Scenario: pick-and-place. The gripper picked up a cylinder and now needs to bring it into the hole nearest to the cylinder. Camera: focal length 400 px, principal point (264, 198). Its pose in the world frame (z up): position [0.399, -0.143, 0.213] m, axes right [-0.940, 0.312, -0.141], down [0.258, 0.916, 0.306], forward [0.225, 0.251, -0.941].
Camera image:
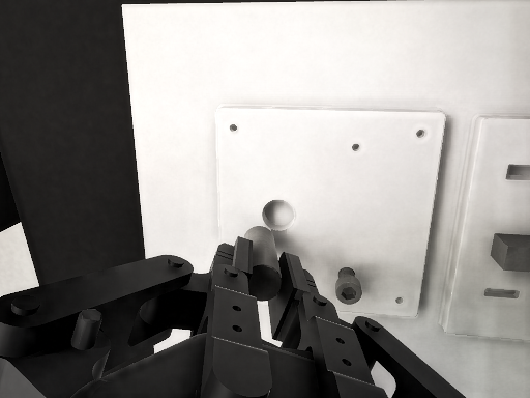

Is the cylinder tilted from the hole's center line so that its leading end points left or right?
Left

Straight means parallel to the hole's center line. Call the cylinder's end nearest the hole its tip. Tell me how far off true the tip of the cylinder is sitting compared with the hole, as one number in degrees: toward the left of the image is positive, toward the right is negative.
9°

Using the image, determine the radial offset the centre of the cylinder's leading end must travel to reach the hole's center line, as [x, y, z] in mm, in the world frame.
[-12.0, -7.3, 0.0]

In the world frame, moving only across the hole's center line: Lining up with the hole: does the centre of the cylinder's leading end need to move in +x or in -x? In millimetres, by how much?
-x, 12.0 mm

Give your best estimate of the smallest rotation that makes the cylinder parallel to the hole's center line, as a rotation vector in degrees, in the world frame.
[0, 11, 0]

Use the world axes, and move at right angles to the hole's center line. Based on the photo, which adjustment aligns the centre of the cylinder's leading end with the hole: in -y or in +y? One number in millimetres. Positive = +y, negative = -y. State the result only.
-7.3

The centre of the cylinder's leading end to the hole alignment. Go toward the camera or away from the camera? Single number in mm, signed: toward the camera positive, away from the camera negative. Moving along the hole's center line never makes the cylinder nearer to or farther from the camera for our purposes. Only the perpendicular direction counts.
13.0

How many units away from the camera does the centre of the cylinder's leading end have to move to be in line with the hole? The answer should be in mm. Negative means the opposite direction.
-13.0

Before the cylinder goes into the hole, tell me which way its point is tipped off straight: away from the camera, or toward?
Away

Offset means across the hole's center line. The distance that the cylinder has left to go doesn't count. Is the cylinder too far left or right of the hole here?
left

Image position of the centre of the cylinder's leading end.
(258, 240)

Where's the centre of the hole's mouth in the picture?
(278, 215)

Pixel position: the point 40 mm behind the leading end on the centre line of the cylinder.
(261, 273)

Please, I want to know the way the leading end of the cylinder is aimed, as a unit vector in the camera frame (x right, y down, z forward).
[-0.04, -0.25, 0.97]

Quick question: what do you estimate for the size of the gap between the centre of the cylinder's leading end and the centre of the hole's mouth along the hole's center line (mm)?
9.6 mm

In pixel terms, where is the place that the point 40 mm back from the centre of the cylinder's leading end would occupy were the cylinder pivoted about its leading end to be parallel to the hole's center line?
(244, 278)

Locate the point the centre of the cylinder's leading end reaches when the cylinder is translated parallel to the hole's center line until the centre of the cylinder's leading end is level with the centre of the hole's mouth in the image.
(261, 233)
